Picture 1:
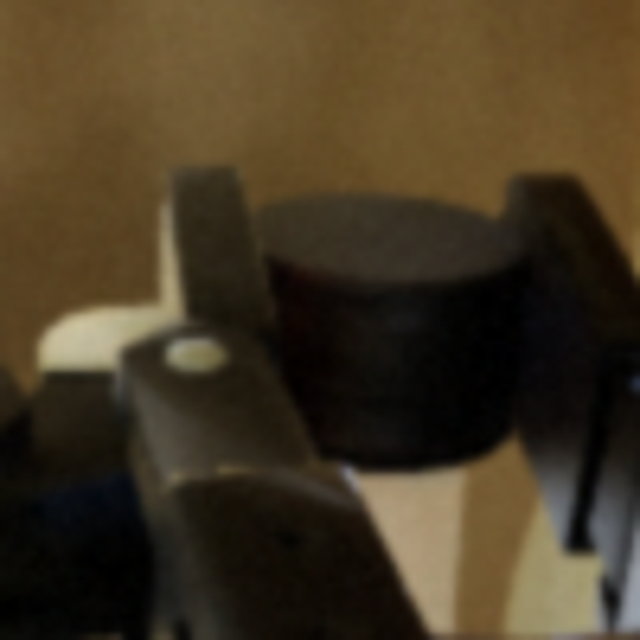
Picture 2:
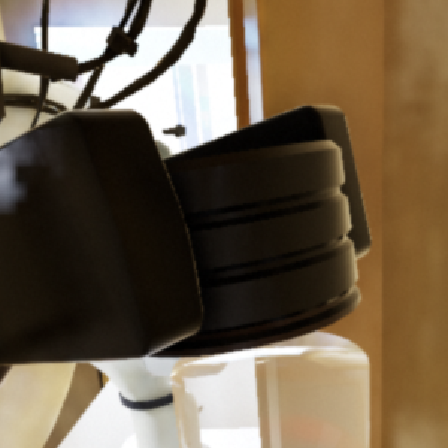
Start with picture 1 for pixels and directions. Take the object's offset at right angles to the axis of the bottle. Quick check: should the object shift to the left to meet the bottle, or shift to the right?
It should shift to the left.
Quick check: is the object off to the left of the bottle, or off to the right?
It's off to the right.
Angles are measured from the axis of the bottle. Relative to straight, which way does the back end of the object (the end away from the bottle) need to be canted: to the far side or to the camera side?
Far side
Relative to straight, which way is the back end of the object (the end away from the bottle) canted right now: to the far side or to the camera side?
Camera side
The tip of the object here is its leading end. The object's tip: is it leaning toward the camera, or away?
away
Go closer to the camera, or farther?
Farther.
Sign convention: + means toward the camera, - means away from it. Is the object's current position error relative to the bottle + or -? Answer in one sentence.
The error is +.
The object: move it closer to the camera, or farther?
Farther
